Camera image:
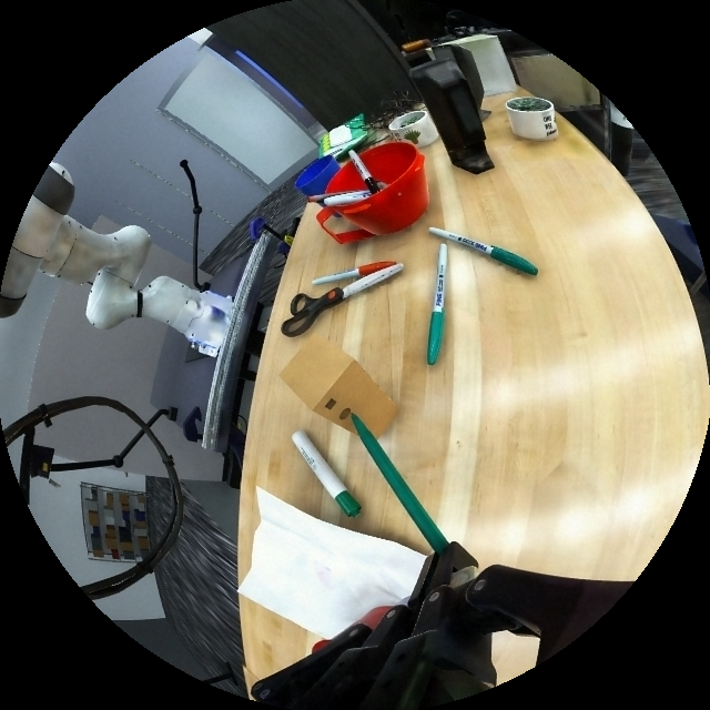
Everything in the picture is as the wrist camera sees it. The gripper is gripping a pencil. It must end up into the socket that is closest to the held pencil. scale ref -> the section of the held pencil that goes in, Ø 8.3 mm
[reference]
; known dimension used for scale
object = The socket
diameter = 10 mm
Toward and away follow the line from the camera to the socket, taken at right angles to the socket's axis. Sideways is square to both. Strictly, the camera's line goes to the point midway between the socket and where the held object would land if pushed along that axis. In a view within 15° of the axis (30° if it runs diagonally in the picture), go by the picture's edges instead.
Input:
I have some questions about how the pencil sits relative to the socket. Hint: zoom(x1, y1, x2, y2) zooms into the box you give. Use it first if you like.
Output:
zoom(300, 370, 420, 490)
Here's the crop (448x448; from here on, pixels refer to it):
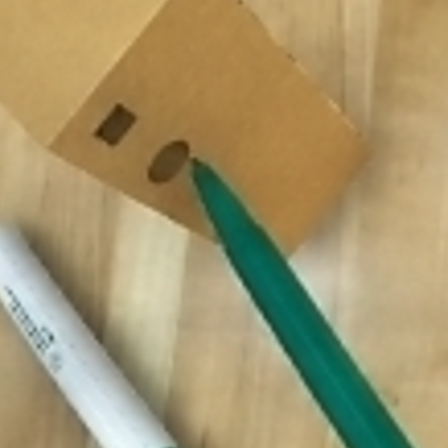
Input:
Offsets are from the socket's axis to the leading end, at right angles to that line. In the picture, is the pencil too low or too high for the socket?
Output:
It's too high in the picture.
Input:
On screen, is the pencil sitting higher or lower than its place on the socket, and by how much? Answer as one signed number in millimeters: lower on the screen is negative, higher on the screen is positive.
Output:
+3.5 mm
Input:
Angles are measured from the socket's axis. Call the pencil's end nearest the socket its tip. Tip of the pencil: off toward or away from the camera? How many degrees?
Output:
Away, 7°
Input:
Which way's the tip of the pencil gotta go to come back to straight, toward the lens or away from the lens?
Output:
Toward
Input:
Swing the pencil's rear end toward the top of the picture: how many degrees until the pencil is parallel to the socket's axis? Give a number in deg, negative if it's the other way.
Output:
14
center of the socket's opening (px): (169, 162)
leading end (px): (192, 157)
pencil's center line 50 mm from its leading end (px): (327, 368)
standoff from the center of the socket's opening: 2.8 mm
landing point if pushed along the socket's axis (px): (182, 149)
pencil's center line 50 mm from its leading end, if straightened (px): (392, 324)
